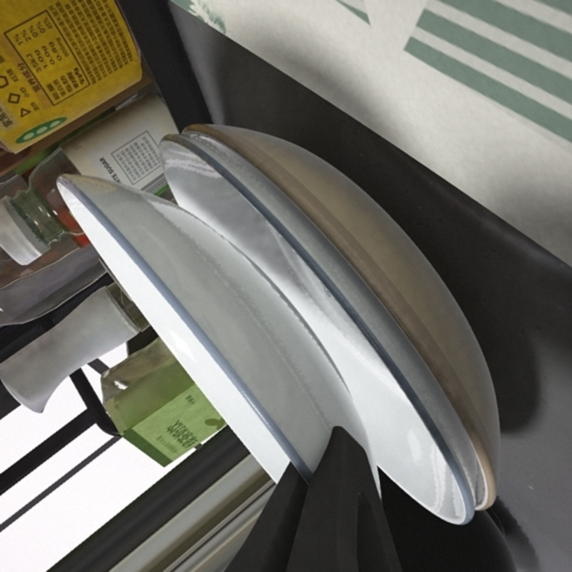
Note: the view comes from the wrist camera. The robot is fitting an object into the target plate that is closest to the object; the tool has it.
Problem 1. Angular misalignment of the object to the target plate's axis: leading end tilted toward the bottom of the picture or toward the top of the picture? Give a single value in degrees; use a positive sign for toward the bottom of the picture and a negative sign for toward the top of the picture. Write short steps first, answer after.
Leading end at (272, 328)
30 mm back along its center line: (208, 379)
If it were straight, that would be at (208, 378)
The difference has a component of 0.9 px toward the bottom of the picture
At about 2.76 px/mm, that's 0.9 / 2.76 = 0.3 mm
Its back end leans asin(0.3 / 30) = 1° that way, so its leading end points toward the top of the picture
=> -1

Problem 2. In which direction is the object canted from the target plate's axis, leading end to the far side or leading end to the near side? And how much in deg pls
Far side, 5 degrees
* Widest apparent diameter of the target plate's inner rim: 469 px
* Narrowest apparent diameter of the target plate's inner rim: 77 px
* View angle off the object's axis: 78 degrees
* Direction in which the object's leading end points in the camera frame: [0.76, -0.59, 0.28]
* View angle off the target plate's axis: 81 degrees
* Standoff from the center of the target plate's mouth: 10.1 mm
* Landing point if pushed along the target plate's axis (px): (293, 312)
